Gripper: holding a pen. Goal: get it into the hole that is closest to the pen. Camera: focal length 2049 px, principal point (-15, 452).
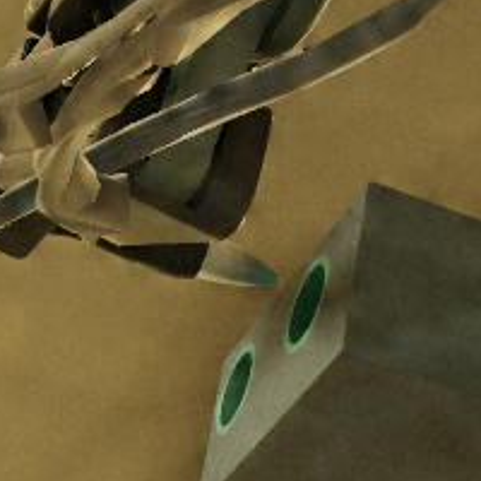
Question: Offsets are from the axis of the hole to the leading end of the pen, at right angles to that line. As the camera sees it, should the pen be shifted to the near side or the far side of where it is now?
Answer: the near side
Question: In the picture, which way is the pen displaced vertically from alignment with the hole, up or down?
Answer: Up
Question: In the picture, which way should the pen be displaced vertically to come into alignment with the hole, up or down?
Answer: Down
